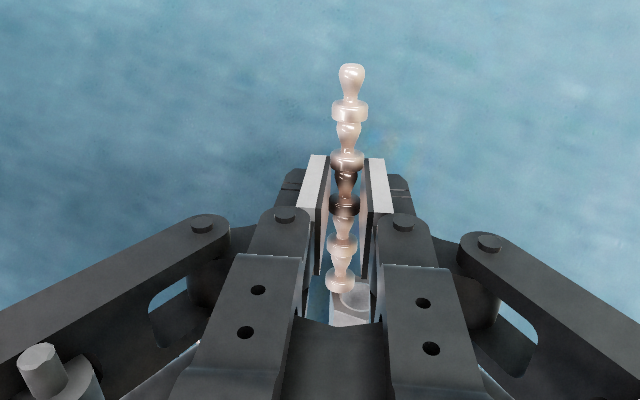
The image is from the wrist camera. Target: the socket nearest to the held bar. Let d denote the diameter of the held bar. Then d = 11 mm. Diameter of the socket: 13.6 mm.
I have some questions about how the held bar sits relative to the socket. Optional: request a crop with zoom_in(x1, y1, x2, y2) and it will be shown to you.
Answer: zoom_in(230, 190, 400, 360)
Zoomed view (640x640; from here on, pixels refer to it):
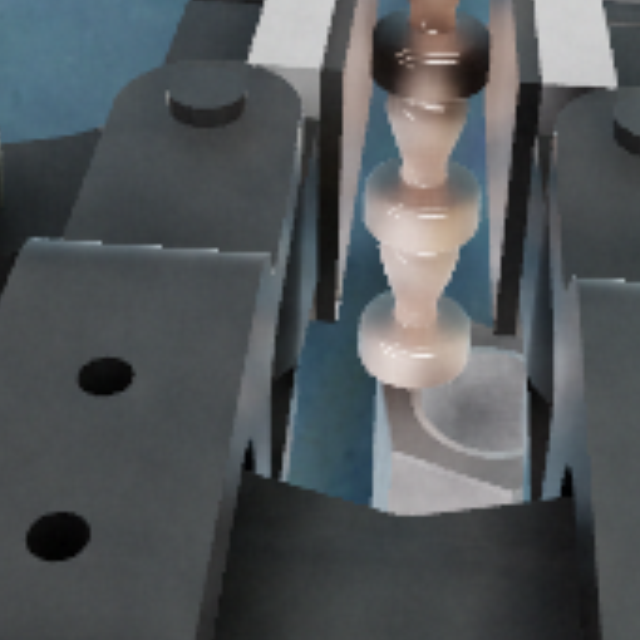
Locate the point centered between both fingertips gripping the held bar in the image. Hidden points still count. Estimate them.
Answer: [432, 8]
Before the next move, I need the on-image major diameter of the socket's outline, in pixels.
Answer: 140
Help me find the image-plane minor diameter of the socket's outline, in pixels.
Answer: 97
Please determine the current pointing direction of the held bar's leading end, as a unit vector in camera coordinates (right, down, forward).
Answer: [-0.02, 0.89, 0.45]
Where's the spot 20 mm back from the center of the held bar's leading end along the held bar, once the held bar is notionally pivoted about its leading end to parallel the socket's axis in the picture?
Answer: [421, 195]
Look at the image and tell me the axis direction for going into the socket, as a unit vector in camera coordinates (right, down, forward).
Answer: [-0.02, 0.86, 0.50]
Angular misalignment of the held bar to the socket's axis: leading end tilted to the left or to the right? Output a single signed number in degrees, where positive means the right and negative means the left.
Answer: 0
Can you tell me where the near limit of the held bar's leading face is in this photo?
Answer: [409, 392]
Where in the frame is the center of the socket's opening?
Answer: [489, 400]
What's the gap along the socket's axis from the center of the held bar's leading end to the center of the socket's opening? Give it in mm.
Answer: 1.2 mm
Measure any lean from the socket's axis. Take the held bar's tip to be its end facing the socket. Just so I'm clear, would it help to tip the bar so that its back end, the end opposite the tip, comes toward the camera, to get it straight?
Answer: Yes
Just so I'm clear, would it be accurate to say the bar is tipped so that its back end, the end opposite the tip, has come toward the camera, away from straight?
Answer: No
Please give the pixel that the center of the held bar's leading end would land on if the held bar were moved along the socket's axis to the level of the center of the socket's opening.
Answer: [412, 365]
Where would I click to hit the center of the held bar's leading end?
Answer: [413, 356]
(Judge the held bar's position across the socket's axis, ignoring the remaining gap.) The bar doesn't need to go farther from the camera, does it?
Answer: No, it doesn't.
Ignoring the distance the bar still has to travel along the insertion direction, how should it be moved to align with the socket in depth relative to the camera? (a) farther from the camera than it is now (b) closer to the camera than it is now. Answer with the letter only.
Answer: b
